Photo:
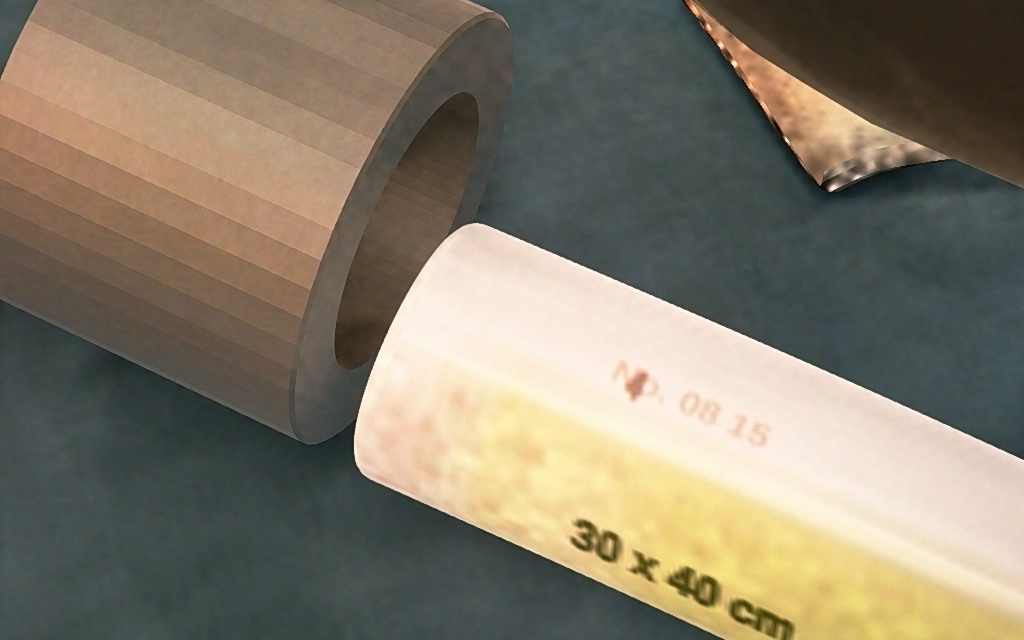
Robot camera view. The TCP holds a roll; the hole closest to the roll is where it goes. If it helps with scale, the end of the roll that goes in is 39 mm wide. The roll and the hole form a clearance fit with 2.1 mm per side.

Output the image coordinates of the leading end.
(413, 345)
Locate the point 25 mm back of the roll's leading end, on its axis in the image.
(575, 419)
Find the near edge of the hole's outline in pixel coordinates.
(371, 212)
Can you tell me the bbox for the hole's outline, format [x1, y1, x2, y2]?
[335, 92, 478, 370]
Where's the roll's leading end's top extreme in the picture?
(469, 219)
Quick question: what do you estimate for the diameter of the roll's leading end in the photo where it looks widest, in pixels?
275 px
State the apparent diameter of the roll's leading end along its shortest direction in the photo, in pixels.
62 px
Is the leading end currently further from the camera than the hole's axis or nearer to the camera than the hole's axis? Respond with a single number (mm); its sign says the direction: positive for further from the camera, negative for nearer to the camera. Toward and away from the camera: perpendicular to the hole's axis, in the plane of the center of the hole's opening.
-11.4
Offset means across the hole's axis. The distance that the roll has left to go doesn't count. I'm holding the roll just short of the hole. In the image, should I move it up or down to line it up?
up
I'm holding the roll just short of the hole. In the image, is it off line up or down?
down
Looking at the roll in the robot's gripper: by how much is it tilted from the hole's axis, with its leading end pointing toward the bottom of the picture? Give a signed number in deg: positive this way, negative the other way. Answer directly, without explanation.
0
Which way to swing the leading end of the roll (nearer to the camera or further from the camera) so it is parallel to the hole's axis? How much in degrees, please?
Further, 1 deg
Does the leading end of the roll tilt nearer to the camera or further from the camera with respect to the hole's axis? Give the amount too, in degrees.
Nearer, 1 deg
